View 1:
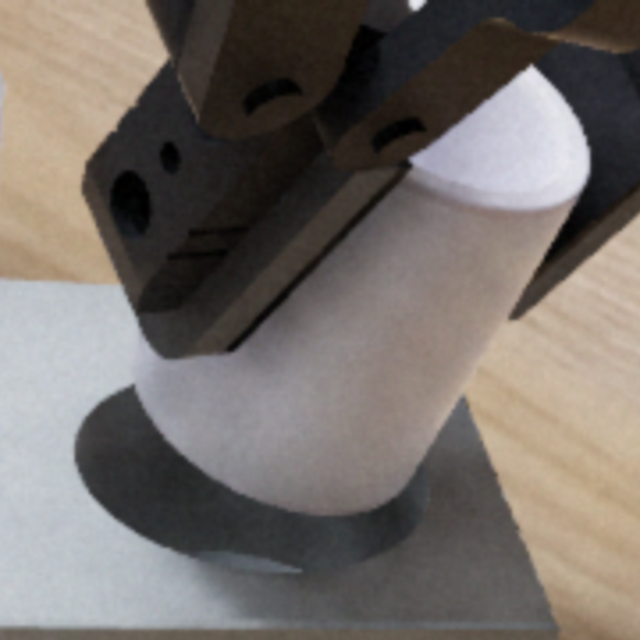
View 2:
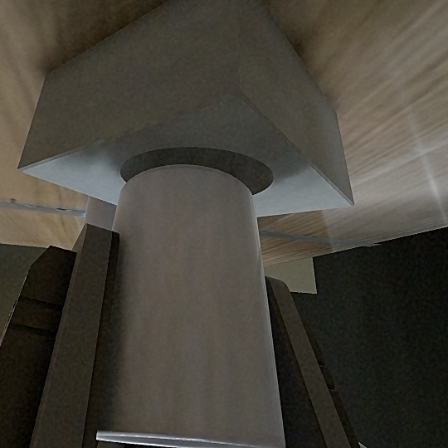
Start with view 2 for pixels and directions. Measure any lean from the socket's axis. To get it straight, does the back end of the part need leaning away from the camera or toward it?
Away from the camera
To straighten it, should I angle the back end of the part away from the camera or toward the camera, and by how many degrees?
Away from the camera, 16.4 degrees
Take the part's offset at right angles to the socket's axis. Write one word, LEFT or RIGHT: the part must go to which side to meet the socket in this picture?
RIGHT
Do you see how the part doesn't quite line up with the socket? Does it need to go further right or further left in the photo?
It needs to go further right.
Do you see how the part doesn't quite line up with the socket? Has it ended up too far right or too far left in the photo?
It's ended up too far left.
